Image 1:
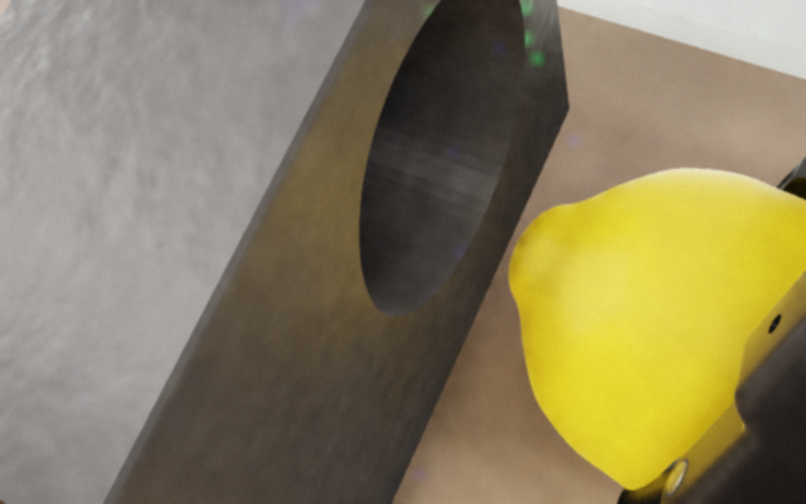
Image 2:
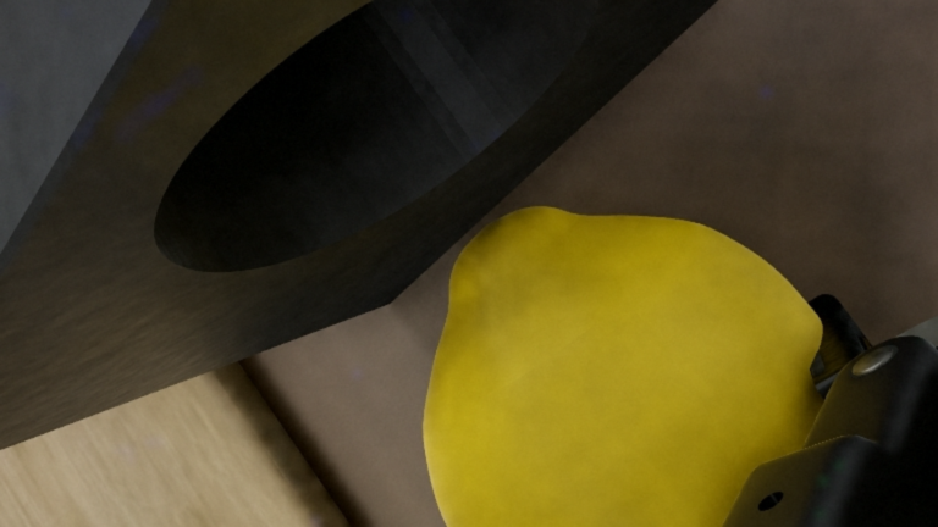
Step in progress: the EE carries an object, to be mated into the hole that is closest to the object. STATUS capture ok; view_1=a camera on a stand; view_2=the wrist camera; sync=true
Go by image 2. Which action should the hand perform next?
Tilt the object's rear end 14° closer to the camera, pivoting on its leading end. Move the object 3 mm left and 17 mm closer to the camera. Then guide it straight in.
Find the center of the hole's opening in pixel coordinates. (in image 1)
(452, 156)
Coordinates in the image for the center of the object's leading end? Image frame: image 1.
(518, 238)
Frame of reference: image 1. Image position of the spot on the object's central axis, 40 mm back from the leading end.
(702, 344)
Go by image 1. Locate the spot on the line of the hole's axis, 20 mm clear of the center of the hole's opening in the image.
(552, 190)
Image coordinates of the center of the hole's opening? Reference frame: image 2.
(392, 131)
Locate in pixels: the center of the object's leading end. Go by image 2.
(487, 224)
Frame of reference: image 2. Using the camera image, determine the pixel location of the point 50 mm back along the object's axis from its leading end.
(676, 495)
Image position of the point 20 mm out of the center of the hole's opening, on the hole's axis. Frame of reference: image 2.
(477, 253)
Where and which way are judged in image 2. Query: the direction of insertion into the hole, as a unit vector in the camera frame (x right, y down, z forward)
[-0.56, -0.81, 0.18]
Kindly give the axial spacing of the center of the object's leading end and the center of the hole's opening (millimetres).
14 mm
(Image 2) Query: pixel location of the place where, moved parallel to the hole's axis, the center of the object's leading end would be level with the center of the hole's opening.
(434, 149)
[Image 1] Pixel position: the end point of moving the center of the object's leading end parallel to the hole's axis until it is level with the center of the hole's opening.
(455, 215)
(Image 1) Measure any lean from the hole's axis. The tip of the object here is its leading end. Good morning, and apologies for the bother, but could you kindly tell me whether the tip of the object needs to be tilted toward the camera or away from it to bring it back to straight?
Away
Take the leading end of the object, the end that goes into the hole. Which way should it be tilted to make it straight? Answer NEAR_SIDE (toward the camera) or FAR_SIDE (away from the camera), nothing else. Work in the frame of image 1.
FAR_SIDE
